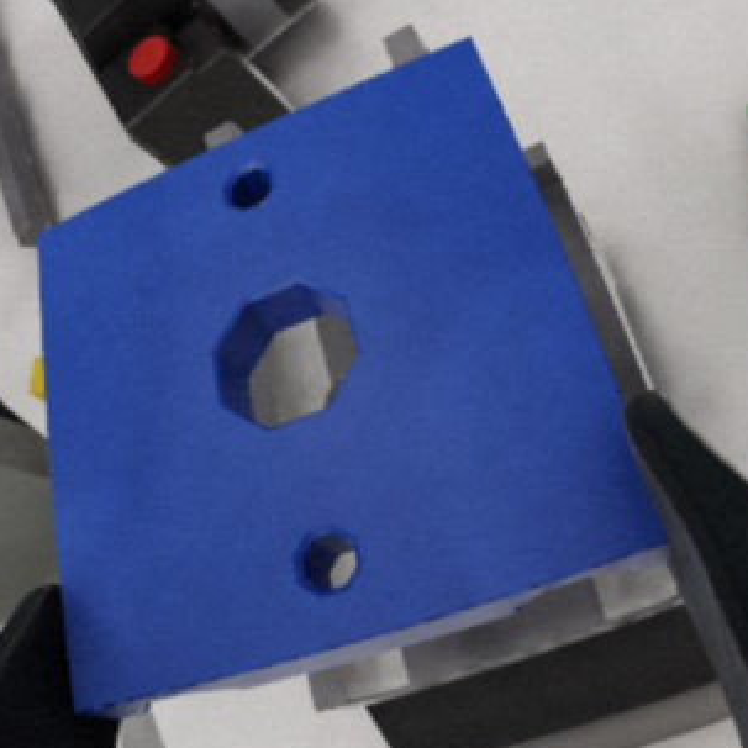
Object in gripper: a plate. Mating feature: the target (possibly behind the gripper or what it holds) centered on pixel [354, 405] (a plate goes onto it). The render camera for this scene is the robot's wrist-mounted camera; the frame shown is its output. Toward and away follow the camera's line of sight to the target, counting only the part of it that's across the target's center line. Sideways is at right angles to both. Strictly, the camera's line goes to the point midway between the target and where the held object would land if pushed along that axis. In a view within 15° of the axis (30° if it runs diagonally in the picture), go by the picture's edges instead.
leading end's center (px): (314, 382)
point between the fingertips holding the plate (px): (343, 543)
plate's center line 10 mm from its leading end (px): (289, 357)
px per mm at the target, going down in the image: 5.8
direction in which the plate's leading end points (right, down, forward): [0.39, 0.38, 0.84]
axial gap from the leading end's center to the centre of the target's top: 14.4 mm
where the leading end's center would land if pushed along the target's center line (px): (352, 404)
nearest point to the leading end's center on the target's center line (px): (315, 383)
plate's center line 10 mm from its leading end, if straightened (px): (284, 364)
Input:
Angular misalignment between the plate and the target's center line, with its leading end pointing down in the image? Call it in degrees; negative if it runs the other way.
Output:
7.3
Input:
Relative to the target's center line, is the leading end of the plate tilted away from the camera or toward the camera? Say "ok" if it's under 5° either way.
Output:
ok
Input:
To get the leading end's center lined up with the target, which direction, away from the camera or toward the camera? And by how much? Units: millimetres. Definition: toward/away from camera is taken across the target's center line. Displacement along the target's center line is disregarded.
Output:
toward, 0.4 mm
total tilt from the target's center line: 7.4°
